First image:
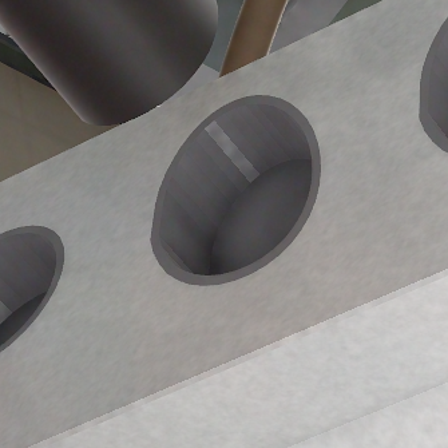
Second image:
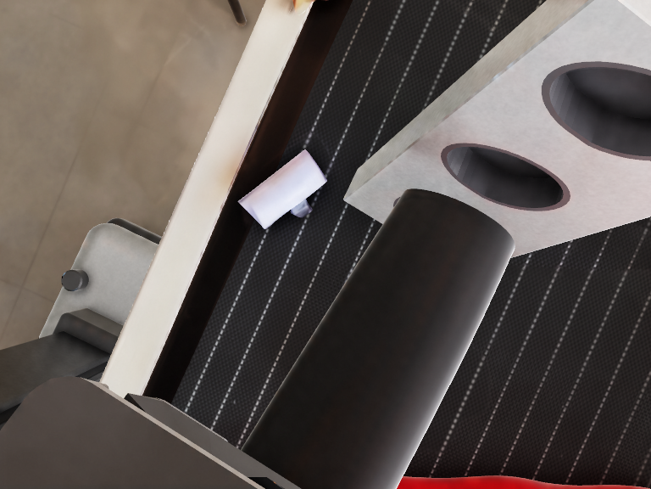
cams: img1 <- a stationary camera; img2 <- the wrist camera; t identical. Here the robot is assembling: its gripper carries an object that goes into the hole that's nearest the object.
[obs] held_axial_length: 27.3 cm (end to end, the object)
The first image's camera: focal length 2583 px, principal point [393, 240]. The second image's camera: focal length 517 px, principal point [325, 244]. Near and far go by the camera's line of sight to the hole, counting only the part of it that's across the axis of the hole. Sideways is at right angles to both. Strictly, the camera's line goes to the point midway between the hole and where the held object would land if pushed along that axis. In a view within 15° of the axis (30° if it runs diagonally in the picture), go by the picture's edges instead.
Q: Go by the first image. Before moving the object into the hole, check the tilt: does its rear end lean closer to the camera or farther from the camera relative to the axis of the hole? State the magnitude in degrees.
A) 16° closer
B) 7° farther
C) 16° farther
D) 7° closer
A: B
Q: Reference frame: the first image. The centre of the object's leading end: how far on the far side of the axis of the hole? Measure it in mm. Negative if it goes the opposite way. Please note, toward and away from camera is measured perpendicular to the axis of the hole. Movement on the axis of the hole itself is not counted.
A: 9.7
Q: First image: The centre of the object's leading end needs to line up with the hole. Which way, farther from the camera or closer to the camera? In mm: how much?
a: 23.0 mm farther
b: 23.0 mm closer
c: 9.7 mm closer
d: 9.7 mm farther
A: c
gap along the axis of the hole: 25.5 mm
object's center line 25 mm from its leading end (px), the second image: [427, 276]
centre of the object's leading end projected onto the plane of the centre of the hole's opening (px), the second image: [479, 165]
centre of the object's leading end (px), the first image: [150, 52]
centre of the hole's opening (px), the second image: [502, 178]
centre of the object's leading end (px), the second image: [458, 220]
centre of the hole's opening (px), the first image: [236, 186]
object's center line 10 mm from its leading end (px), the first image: [114, 9]
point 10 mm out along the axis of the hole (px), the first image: [203, 148]
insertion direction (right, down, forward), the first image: [0.52, 0.64, 0.57]
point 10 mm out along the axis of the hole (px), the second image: [494, 199]
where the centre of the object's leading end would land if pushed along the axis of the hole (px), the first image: [233, 150]
